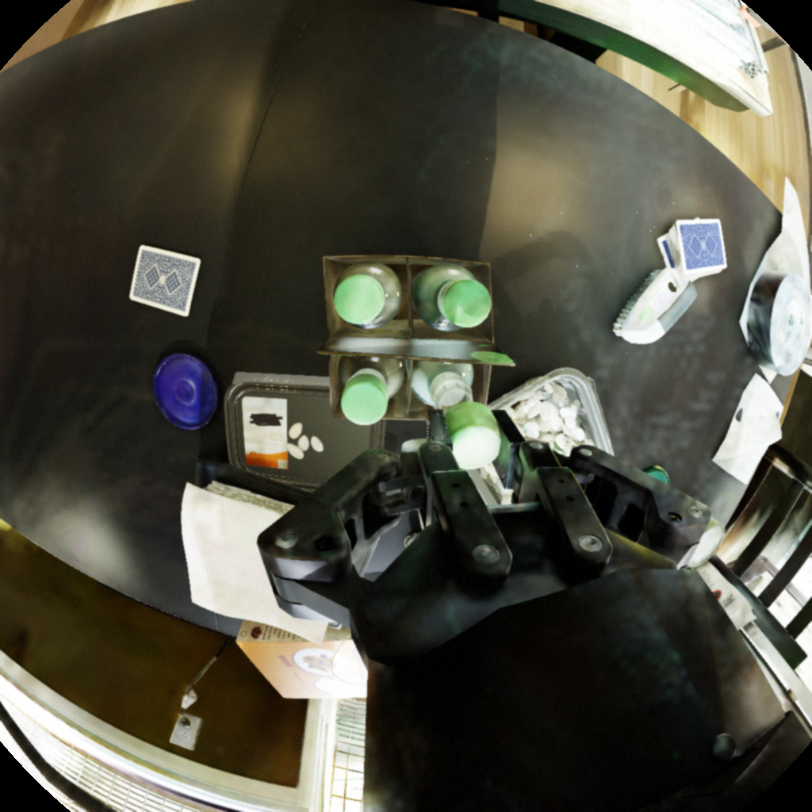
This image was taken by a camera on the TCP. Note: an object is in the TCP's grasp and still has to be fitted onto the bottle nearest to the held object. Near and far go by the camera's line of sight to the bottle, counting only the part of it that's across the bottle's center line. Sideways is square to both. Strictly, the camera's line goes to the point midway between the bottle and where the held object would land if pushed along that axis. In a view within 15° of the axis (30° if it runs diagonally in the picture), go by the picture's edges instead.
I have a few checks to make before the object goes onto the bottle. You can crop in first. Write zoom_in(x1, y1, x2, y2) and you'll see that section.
zoom_in(390, 340, 510, 460)
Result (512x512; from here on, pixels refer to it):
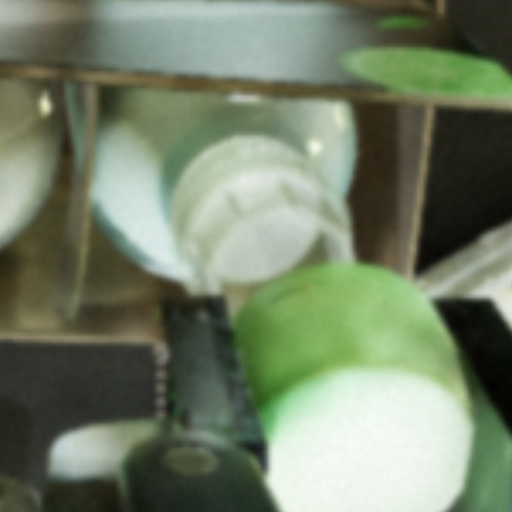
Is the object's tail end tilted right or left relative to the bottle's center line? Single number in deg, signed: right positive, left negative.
-7.3
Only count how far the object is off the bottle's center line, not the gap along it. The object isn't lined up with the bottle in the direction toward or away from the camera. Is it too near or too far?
Too near
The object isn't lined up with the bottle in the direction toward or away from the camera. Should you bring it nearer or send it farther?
Farther
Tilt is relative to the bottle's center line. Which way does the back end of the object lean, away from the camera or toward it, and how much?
Away from the camera, 11.7 degrees.
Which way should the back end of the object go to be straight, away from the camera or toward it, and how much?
Toward the camera, 11.7 degrees.
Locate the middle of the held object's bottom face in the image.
(331, 359)
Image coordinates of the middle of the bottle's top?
(283, 280)
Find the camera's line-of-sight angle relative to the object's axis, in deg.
37.4°
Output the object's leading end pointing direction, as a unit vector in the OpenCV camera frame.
[-0.02, -0.55, 0.84]
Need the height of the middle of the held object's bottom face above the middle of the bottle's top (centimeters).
3.4 cm
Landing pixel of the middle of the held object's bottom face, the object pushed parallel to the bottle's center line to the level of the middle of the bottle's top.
(279, 257)
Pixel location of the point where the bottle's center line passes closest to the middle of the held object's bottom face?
(334, 385)
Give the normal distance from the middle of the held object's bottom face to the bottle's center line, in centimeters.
0.3 cm
